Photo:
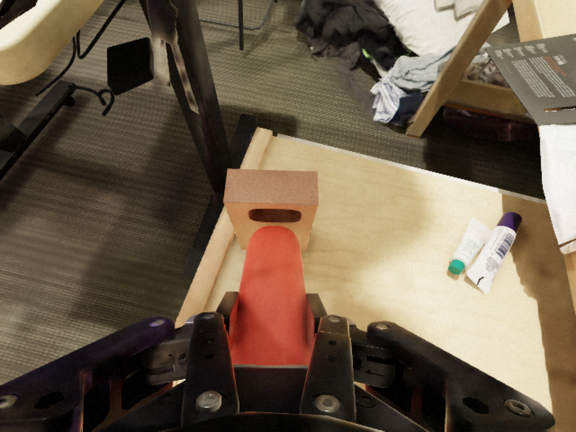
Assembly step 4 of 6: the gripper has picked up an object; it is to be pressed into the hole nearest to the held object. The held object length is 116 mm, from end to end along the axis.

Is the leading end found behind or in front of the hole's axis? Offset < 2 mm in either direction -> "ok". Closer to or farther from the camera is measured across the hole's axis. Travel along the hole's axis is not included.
Behind
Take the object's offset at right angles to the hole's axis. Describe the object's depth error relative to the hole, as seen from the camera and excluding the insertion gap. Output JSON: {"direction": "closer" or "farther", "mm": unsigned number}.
{"direction": "farther", "mm": 9.5}
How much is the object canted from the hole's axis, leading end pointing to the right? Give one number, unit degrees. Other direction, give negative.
-0.4
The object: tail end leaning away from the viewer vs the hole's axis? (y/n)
No
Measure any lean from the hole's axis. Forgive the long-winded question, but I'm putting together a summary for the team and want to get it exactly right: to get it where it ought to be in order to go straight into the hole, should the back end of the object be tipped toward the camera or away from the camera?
Away
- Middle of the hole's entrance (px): (274, 216)
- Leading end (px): (274, 230)
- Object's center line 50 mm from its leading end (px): (272, 301)
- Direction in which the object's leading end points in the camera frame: [0.00, -0.79, 0.61]
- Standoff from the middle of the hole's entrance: 6.4 mm
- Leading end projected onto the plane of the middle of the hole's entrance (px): (274, 221)
